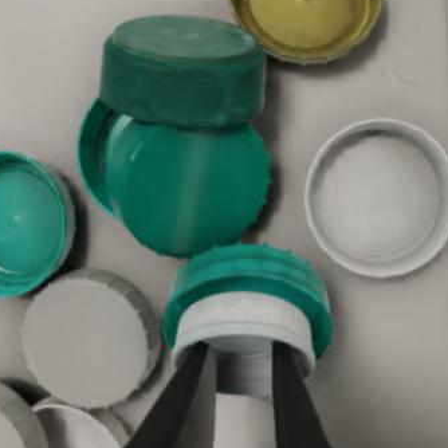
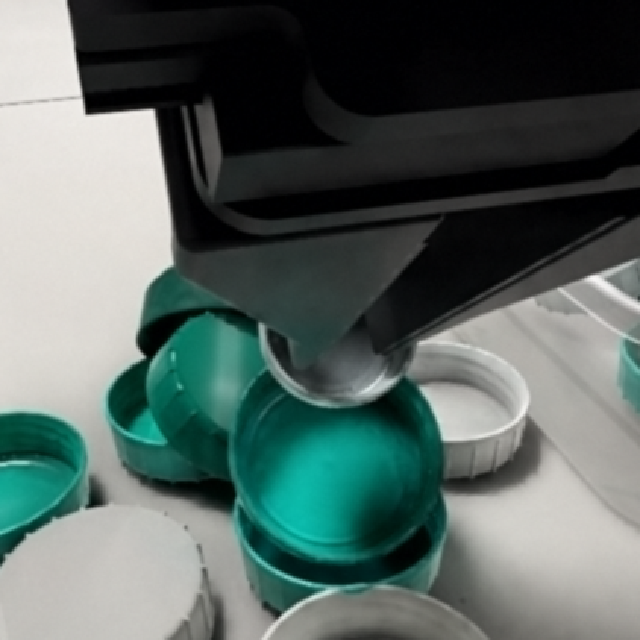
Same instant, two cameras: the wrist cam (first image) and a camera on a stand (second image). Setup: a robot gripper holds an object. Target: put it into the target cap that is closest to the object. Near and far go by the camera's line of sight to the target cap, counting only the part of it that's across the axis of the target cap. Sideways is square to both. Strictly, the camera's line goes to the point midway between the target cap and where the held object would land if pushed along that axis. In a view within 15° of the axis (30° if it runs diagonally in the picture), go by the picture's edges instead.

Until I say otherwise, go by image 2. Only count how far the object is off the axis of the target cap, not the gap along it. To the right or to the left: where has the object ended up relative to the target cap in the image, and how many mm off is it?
To the left, 9.9 mm
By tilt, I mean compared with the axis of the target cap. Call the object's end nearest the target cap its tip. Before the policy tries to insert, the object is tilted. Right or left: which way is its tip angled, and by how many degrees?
Left, 5.4 degrees
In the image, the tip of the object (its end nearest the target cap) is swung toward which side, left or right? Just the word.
left
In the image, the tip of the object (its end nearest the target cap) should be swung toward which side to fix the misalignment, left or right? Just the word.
right
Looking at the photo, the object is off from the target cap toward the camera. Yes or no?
No
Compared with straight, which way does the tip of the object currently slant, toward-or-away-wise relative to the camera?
Away from the camera
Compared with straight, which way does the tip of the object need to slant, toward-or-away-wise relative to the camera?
Toward the camera
